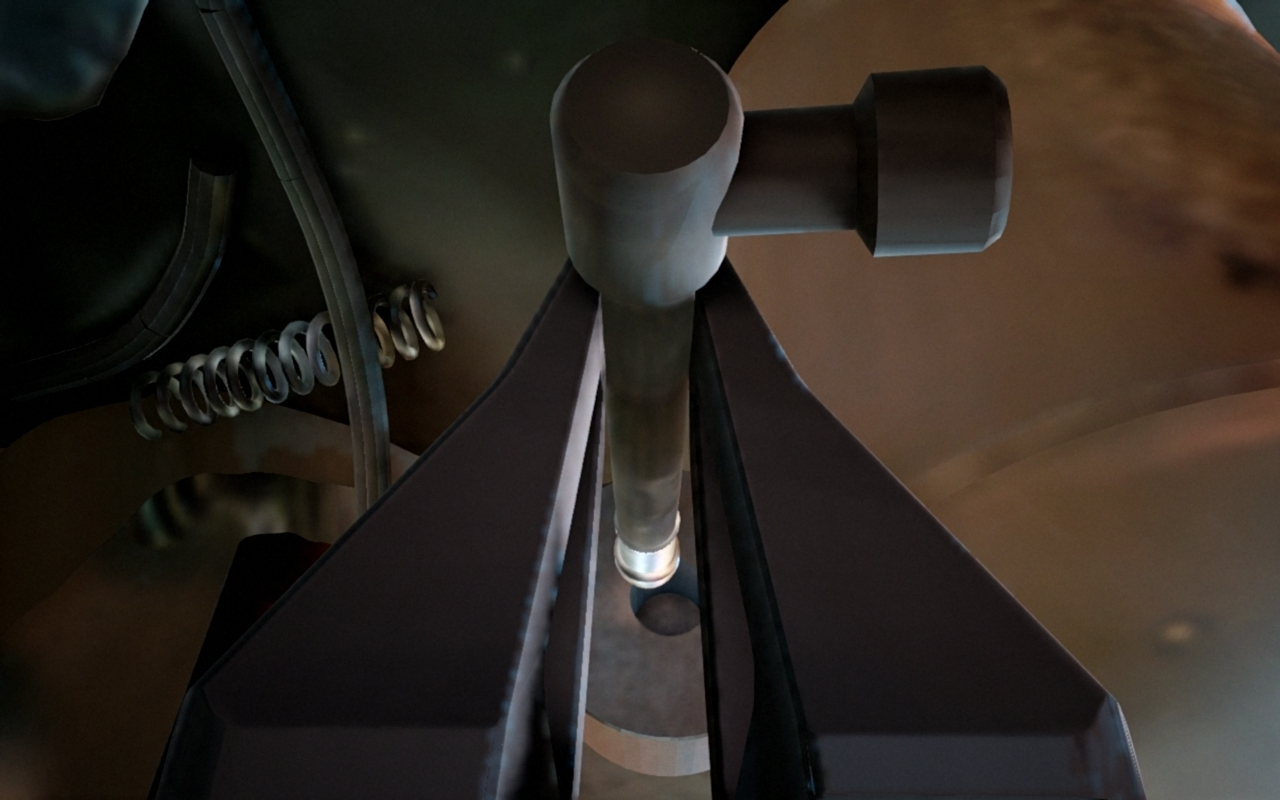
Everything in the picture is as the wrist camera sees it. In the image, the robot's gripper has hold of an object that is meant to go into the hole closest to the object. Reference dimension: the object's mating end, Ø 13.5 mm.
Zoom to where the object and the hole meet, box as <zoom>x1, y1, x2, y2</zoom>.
<zoom>470, 380, 760, 670</zoom>
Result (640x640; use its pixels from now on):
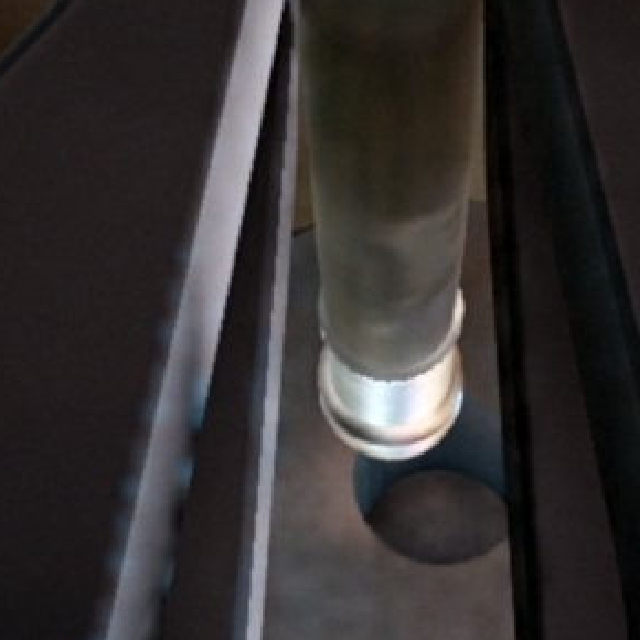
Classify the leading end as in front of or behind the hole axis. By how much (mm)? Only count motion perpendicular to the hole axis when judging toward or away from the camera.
5.7 mm behind
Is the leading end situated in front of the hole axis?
no
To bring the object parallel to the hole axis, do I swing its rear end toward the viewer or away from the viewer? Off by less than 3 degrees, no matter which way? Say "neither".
away
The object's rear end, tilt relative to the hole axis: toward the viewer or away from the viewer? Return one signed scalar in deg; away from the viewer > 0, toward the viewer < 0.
-6
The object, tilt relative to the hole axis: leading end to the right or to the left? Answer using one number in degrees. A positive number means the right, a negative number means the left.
-1
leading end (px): (390, 395)
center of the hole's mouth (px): (441, 477)
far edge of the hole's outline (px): (440, 392)
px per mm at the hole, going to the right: 10.2
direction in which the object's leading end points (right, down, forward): [0.01, 0.37, 0.93]
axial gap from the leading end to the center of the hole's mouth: 7.7 mm
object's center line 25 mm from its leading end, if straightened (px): (387, 299)
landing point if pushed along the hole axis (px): (391, 421)
